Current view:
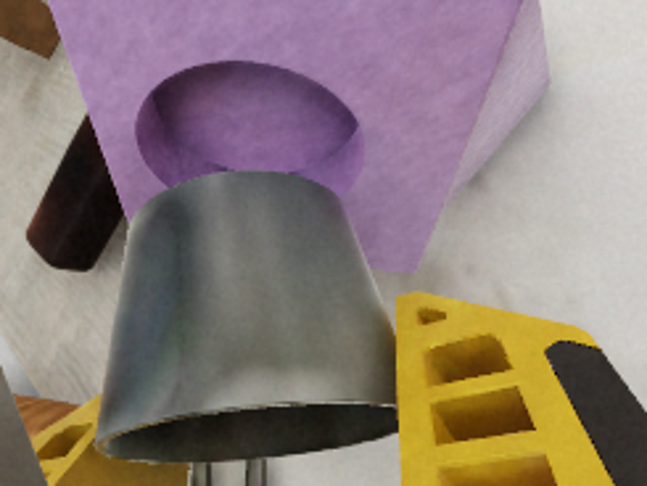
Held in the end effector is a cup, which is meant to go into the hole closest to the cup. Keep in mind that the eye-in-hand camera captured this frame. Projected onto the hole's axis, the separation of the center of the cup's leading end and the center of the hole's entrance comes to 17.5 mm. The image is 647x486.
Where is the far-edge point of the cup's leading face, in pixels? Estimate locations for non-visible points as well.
(227, 271)
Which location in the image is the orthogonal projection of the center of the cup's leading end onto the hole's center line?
(236, 208)
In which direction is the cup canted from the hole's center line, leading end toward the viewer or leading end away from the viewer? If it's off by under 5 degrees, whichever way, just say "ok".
ok
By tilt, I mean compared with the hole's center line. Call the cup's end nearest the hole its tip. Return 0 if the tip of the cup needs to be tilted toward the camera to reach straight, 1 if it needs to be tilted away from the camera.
1
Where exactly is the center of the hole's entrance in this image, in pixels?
(246, 152)
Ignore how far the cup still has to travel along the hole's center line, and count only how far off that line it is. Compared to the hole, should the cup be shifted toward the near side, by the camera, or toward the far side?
Toward the near side, 7.4 mm.
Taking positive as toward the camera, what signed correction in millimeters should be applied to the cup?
+7.4 mm
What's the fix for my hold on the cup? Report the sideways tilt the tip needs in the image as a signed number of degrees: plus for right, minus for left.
13.9°
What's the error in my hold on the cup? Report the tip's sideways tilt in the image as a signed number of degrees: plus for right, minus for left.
-13.9°
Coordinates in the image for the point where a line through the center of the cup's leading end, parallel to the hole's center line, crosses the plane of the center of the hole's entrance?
(245, 170)
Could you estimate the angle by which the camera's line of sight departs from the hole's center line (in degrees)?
48.5
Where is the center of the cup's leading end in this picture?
(236, 226)
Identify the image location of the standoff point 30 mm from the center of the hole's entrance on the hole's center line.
(228, 256)
